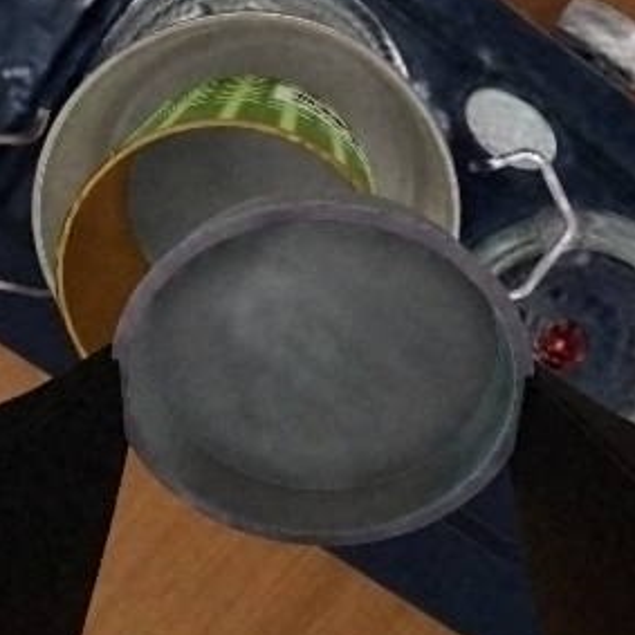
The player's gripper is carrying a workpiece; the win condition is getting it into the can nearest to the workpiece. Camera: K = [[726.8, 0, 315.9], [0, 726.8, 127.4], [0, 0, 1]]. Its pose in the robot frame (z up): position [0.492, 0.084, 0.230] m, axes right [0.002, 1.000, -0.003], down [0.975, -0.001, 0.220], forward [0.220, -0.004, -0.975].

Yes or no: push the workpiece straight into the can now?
No. Swing the workpiece's tail end 8.4 deg toward the camera, pivoting on its leading end. Move the workpiece 18 mm left and 1 mm toward the camera. Then slide it straight in.
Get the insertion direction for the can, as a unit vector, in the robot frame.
[0.00, 0.00, -1.00]
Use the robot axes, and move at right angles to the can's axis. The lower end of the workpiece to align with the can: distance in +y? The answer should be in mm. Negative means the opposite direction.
-17
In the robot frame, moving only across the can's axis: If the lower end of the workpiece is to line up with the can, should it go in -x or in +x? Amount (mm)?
-x, 4 mm
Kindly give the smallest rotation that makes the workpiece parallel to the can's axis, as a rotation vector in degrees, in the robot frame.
[-1, -8, 0]
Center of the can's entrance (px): (226, 285)
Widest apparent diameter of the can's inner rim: 328 px
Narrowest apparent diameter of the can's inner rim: 302 px
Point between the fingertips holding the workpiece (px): (327, 379)
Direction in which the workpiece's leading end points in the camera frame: [0.02, -0.36, 0.93]
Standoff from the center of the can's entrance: 15 mm
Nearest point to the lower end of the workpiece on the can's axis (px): (215, 325)
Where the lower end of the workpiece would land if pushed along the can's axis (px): (320, 304)
